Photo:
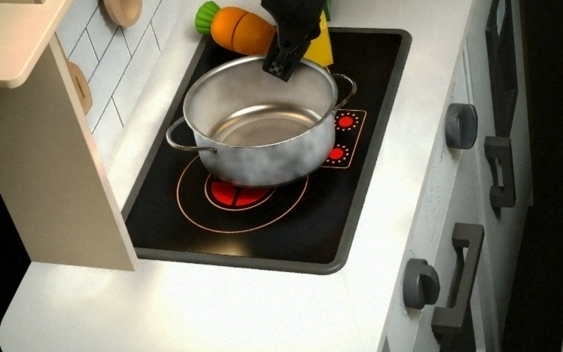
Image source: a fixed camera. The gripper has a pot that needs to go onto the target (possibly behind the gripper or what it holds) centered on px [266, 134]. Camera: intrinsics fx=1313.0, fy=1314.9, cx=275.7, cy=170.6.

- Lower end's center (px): (268, 149)
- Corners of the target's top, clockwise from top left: (212, 28), (403, 33), (333, 264), (114, 245)
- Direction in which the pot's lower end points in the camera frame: [0.12, 0.77, 0.63]
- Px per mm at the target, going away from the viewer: 0.8
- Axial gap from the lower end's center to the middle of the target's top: 10 mm
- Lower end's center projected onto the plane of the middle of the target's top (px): (270, 158)
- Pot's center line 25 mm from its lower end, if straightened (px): (262, 127)

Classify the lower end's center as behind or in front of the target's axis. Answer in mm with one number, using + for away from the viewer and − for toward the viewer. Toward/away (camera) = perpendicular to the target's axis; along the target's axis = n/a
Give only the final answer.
-30

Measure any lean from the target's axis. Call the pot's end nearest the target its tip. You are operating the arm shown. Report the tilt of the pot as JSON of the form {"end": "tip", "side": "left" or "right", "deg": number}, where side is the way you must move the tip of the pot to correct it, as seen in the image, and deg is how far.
{"end": "tip", "side": "right", "deg": 5}

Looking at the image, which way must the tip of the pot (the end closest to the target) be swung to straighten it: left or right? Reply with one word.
right

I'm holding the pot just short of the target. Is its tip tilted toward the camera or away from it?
Toward the camera.

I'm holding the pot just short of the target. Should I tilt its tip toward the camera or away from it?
Away from the camera.
